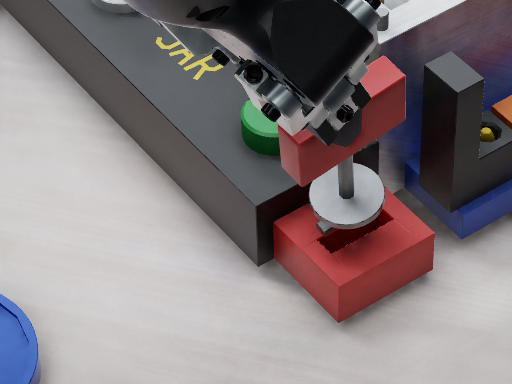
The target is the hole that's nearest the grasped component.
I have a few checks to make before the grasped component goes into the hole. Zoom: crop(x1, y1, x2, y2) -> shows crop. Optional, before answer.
crop(260, 70, 480, 290)
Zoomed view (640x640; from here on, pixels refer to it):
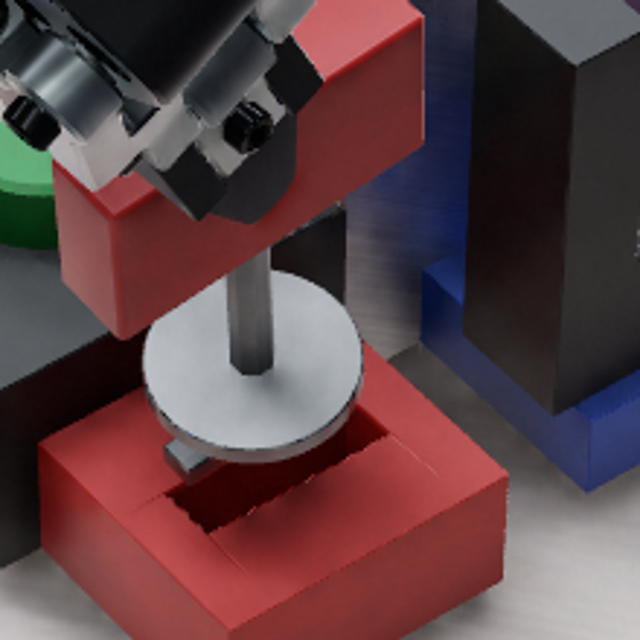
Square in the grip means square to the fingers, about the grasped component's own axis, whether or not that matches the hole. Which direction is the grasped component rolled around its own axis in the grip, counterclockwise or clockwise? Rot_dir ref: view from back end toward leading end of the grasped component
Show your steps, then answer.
Across its leading end, its midline runs from (178, 481) to (333, 377)
Square in the fingers, that would run from (184, 487) to (327, 371)
So it's rolled about 6° clockwise
Final answer: Clockwise
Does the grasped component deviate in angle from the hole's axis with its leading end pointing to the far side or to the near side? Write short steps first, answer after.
If it were straight, the grasped component would be seen about 44° from end-on
It's seen about 34° from end-on
Its back end leans 44 - 34 = 10° to the near side, so its leading end points to the far side
Final answer: Far side
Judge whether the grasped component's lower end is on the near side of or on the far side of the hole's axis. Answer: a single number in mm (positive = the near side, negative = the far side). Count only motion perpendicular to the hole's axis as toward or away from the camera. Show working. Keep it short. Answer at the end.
Leading end at (256, 429), hole at (278, 463)
Gap along the axis ≈ 4.7 mm
Pushed straight in, it lands at (256, 456)
Its miss has a component of 6.4 px to the far side
Scale that way ≈ 6.08 px/mm
Offset = 6.4 / 6.08 = 1.1 mm
Final answer: -1.1
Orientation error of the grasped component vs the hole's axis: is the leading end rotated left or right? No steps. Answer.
Right
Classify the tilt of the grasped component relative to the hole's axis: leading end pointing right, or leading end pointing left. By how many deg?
Right, 2°
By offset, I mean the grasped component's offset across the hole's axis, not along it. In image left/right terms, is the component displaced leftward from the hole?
Yes
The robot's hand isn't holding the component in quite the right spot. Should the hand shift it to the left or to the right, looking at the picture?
It should shift it to the right.
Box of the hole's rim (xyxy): [168, 395, 387, 531]
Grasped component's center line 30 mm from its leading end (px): (248, 284)
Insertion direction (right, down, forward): [0.03, 0.70, 0.71]
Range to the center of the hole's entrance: 69.8 cm
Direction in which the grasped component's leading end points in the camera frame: [0.07, 0.57, 0.82]
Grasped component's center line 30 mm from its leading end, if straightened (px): (257, 249)
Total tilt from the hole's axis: 10°
